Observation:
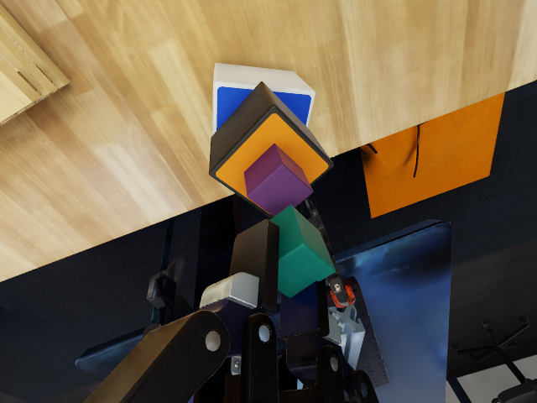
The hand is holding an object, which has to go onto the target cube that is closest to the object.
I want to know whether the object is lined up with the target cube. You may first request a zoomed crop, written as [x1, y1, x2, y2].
[180, 140, 370, 330]
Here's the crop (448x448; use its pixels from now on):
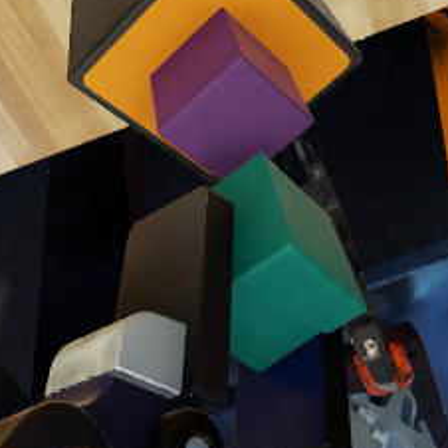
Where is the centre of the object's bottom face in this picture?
(248, 217)
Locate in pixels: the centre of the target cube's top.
(237, 128)
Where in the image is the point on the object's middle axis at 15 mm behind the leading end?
(262, 272)
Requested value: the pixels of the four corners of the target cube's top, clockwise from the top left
(154, 134), (241, 55), (317, 123), (233, 192)
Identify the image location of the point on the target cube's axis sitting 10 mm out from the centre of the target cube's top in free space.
(246, 156)
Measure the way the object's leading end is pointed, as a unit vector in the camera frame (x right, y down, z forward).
[-0.13, -0.60, 0.79]
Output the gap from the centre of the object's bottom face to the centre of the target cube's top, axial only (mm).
16
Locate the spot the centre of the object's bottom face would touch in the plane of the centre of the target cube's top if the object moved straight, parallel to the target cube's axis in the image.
(234, 169)
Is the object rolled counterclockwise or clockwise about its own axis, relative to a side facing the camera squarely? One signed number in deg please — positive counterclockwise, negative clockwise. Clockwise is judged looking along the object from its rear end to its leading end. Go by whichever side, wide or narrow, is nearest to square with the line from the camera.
26.8
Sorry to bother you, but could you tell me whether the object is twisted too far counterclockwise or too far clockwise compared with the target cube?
Clockwise
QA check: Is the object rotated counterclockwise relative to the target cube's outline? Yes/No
No
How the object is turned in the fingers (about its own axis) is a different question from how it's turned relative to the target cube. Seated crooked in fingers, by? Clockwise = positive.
+5.5°
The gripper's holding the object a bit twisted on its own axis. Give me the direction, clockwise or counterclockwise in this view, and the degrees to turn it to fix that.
Counterclockwise, 5.5°
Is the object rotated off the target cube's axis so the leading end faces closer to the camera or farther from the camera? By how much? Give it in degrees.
1.0° closer
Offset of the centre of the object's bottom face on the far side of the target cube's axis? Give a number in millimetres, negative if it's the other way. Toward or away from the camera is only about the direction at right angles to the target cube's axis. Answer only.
11
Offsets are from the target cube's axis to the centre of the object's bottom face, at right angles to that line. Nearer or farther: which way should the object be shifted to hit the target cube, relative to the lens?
Nearer
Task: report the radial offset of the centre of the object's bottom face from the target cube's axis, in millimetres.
11
